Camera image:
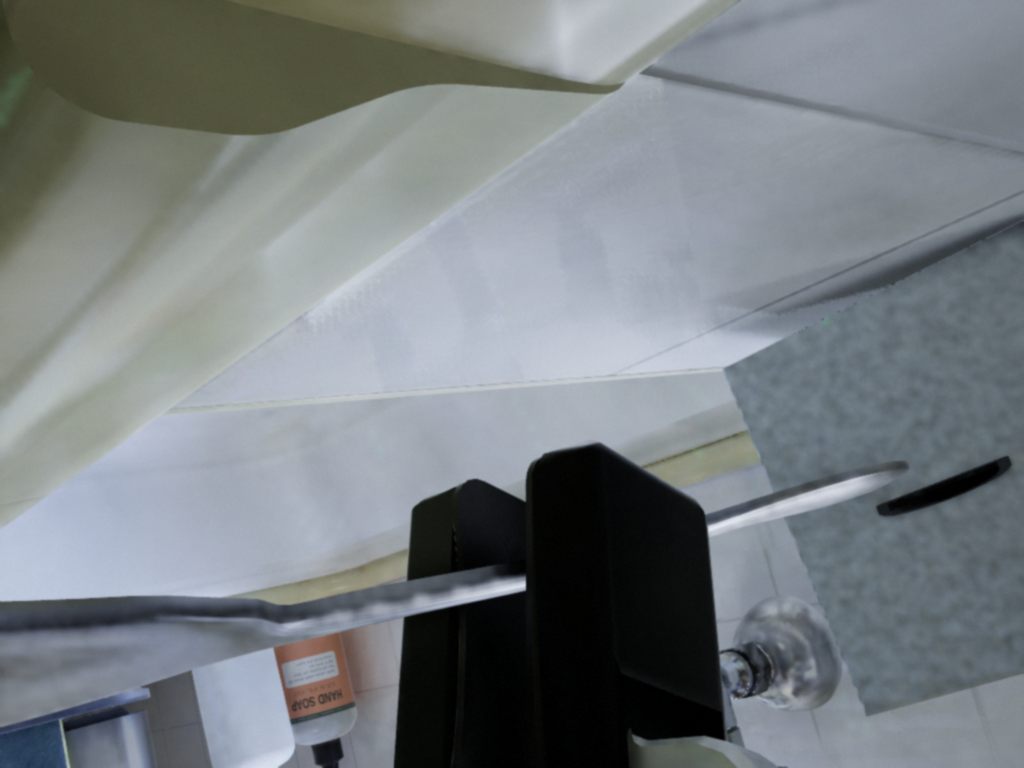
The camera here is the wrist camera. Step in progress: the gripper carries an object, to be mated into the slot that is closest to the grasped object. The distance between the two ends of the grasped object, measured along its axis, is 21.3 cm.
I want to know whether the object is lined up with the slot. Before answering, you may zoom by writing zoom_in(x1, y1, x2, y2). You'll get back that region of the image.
zoom_in(614, 180, 1024, 590)
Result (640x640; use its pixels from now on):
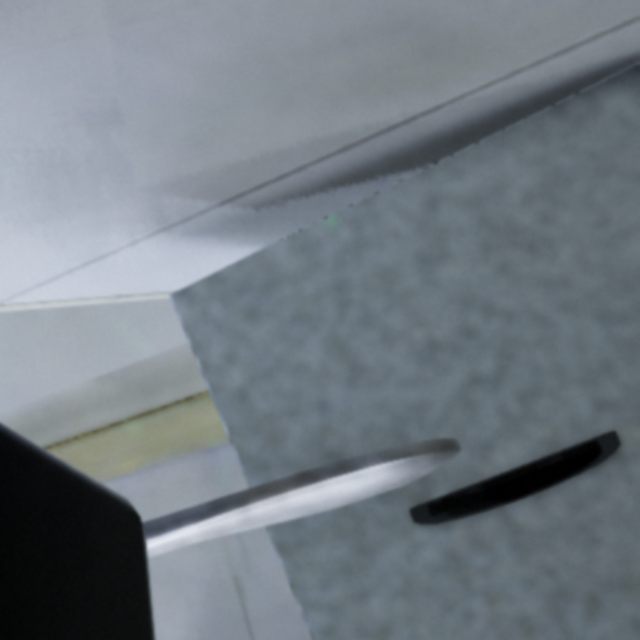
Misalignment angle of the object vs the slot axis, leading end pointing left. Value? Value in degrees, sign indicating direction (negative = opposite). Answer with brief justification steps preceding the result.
Leading end at (400, 478)
50 mm back along its center line: (207, 509)
If it were straight, that would be at (213, 517)
The difference has a component of 5.5 px left
At about 11.29 px/mm, that's 5.5 / 11.29 = 0.5 mm
Its tail end leans asin(0.5 / 50) = 1° that way, so its leading end points right
Answer: -1
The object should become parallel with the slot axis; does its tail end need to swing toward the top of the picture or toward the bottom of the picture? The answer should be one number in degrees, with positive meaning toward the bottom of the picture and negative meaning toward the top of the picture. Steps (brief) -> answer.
Leading end at (400, 478)
50 mm back along its center line: (207, 509)
If it were straight, that would be at (213, 517)
The difference has a component of 8.4 px toward the top of the picture
At about 12.0 px/mm, that's 8.4 / 12.0 = 0.7 mm
Its tail end leans asin(0.7 / 50) = 1° that way, so its leading end points toward the bottom of the picture
Answer: +1
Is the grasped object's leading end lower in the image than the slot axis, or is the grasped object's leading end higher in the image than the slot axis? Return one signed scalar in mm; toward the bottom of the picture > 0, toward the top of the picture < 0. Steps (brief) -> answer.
Leading end at (400, 478), slot at (514, 485)
Gap along the axis ≈ 32.6 mm
Pushed straight in, it lands at (483, 460)
Its miss has a component of 22.9 px toward the top of the picture
Scale that way ≈ 8.2 px/mm
Offset = 22.9 / 8.2 = 2.8 mm
Answer: -2.8
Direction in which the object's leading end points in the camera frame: [0.59, 0.02, 0.81]
